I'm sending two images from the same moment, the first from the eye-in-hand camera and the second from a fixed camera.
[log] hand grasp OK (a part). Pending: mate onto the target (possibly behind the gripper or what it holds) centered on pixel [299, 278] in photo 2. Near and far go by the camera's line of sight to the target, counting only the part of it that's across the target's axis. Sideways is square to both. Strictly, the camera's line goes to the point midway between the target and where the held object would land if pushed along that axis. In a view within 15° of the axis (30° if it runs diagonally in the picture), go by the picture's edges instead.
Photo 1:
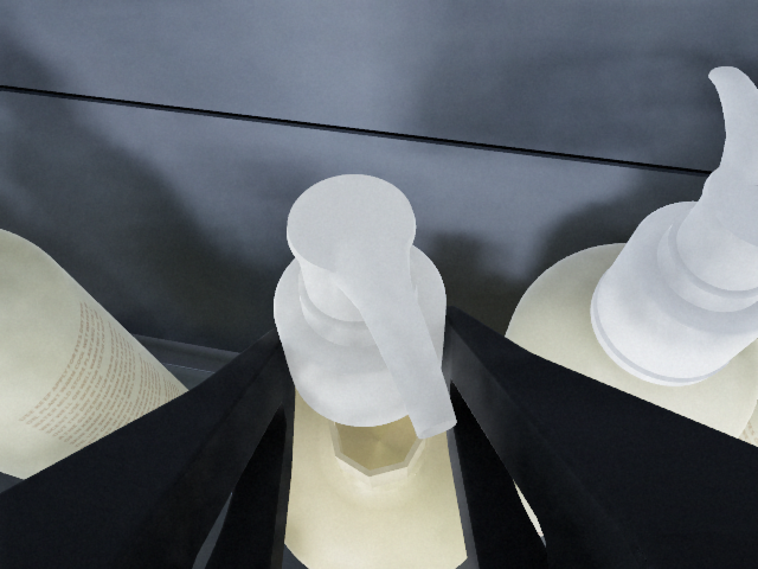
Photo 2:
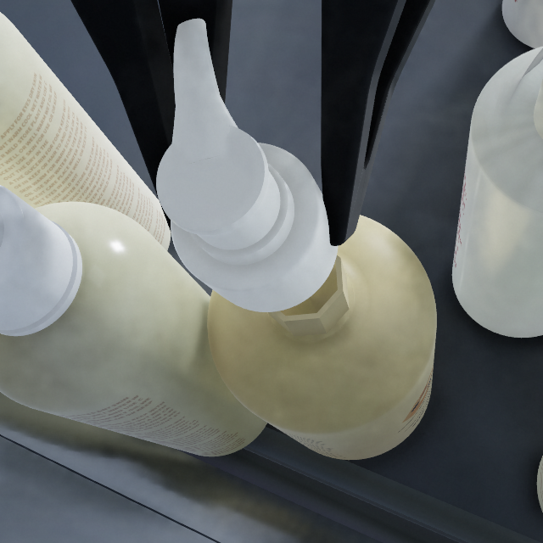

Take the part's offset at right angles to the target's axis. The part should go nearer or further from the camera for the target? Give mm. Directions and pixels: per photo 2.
Further, 4 mm.
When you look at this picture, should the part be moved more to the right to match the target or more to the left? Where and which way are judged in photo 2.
right
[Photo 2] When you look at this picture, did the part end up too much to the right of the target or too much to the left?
left
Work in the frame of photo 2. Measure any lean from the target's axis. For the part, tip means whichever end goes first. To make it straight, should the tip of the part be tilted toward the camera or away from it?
The tip should be tilted 5° toward the camera.
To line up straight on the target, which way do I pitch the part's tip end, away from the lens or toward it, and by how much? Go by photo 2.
Toward the lens, 5°
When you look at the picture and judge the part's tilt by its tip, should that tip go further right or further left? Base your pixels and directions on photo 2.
The tip should go further left.
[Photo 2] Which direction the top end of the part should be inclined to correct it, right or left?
It should be inclined to the right.
